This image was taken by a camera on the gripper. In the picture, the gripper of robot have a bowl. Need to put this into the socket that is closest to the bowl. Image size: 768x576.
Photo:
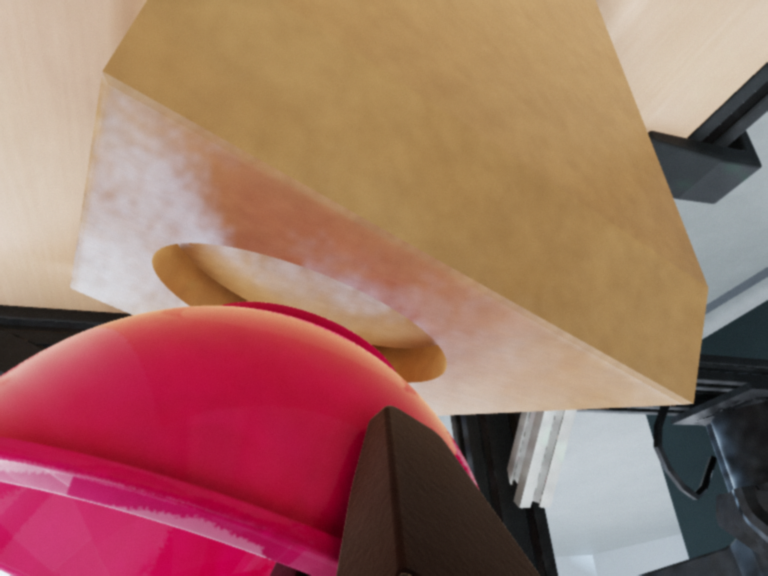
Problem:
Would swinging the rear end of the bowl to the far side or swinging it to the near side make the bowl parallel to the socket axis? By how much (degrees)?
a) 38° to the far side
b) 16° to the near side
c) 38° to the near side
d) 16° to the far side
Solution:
d
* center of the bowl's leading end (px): x=296, y=371
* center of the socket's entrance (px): x=299, y=323
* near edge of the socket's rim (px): x=317, y=272
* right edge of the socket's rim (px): x=439, y=376
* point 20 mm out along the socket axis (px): x=267, y=403
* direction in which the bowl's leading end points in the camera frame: [0.24, -0.75, 0.62]
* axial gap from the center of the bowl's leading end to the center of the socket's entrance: 1.08 cm
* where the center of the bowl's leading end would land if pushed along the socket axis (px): x=313, y=328
